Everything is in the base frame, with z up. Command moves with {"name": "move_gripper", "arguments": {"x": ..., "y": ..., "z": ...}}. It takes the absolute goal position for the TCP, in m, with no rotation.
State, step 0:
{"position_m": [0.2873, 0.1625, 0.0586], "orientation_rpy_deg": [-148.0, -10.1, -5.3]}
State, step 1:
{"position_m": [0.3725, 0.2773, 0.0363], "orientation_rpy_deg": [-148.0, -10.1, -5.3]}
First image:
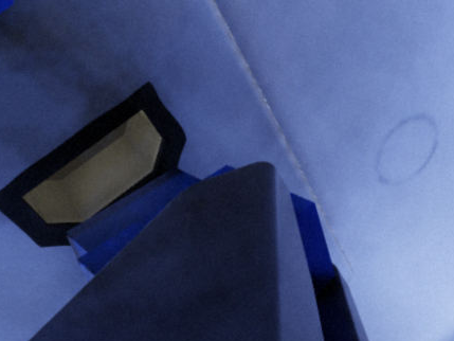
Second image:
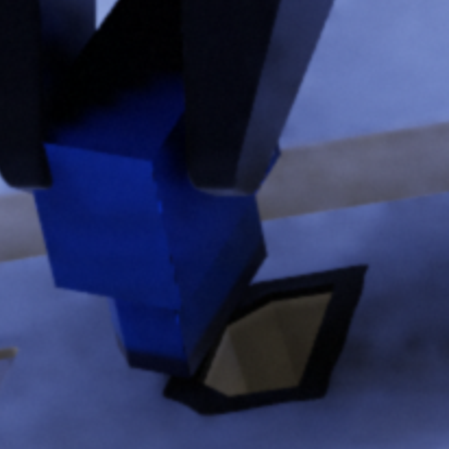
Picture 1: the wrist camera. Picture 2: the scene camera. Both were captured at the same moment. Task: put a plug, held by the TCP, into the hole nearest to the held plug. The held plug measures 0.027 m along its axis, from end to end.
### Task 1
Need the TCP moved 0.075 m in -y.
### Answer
{"name": "move_gripper", "arguments": {"x": 0.3725, "y": 0.2023, "z": 0.0363}}
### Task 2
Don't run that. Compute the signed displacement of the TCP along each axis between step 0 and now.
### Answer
[0.0852, 0.1148, -0.0223]
